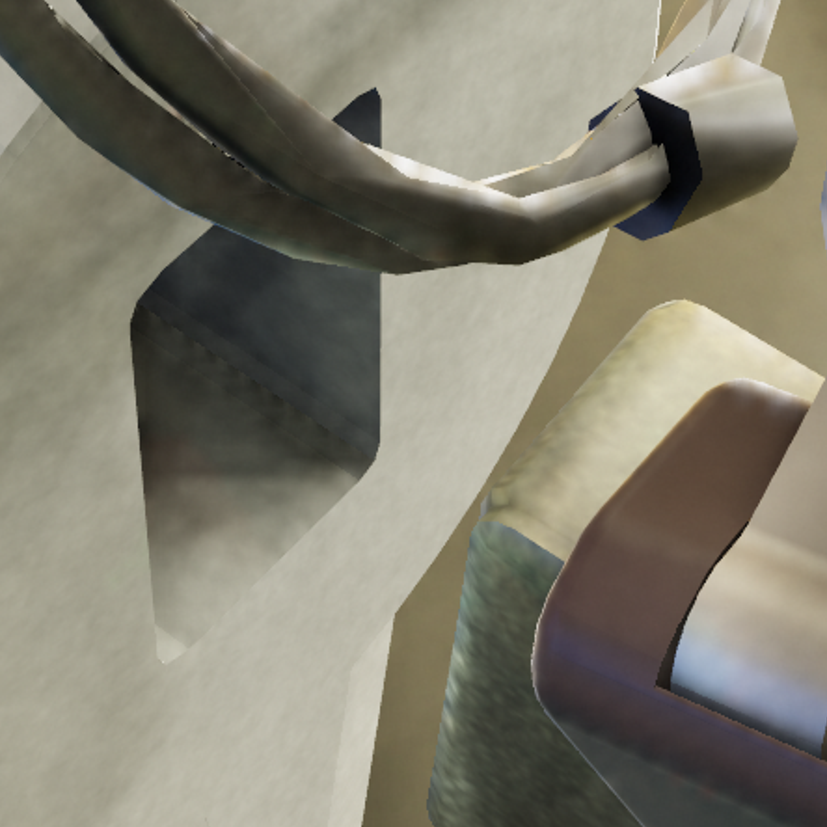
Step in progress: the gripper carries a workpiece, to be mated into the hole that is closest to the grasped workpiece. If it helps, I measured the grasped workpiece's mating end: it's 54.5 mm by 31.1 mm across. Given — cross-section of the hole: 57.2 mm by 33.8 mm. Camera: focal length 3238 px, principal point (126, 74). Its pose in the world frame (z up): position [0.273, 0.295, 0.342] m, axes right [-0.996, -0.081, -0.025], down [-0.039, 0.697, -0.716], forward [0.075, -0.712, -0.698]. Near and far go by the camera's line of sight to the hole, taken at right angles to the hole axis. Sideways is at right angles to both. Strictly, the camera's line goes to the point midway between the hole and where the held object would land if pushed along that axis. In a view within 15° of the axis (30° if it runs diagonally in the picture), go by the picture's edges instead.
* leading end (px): (525, 562)
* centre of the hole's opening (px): (265, 388)
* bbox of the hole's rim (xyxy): [127, 75, 381, 677]
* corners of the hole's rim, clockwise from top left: (127, 299), (381, 75), (380, 462), (159, 677)
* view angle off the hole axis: 65°
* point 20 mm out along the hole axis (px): (434, 501)
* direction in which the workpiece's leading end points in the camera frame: [-0.78, -0.45, 0.43]
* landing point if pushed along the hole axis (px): (278, 397)

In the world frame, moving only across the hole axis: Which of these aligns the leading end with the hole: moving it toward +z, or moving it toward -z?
+z

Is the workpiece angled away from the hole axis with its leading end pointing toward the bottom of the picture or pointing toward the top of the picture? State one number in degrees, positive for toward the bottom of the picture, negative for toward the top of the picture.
2

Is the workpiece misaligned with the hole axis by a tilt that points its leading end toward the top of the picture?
no

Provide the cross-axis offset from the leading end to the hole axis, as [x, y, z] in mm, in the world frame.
[1.1, 1.4, 2.9]

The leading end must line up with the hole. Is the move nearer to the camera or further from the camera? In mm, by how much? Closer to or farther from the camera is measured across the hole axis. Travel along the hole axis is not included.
nearer, 3.4 mm

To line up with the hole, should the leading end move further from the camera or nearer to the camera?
nearer

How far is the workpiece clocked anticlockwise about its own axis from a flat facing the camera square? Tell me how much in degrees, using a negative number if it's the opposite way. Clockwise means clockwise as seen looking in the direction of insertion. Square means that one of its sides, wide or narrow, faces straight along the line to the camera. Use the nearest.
-33

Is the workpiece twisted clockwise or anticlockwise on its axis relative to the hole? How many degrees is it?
clockwise, 2°

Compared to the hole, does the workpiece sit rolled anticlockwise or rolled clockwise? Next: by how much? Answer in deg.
clockwise, 2°

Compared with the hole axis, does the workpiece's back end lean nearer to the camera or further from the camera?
further

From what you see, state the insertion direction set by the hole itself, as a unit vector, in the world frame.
[0.79, -0.61, 0.00]

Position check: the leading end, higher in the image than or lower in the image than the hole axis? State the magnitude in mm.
0.0 mm
